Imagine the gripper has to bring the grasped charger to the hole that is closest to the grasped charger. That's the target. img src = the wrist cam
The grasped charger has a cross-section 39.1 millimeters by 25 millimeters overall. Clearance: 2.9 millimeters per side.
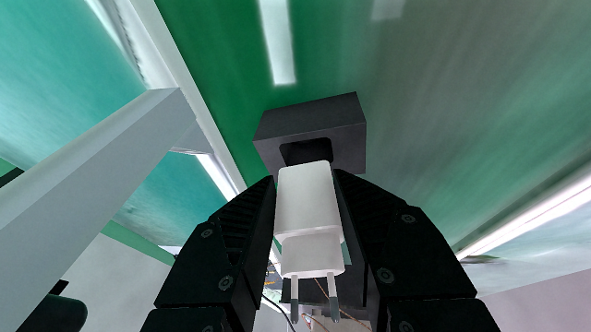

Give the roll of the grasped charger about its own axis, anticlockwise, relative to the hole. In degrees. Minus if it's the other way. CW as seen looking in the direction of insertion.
0
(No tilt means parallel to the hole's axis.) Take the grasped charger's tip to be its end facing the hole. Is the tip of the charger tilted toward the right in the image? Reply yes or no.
no
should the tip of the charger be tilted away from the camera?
no
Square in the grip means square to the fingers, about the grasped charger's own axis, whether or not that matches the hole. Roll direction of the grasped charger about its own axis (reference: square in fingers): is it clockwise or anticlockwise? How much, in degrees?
anticlockwise, 7°
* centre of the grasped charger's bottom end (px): (305, 173)
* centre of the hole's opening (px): (306, 154)
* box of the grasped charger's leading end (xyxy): [277, 158, 332, 187]
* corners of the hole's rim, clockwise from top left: (277, 144), (330, 136), (334, 163), (287, 168)
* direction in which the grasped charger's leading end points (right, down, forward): [-0.01, -0.71, 0.71]
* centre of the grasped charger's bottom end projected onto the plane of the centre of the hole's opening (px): (306, 154)
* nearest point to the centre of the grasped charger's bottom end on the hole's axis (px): (305, 173)
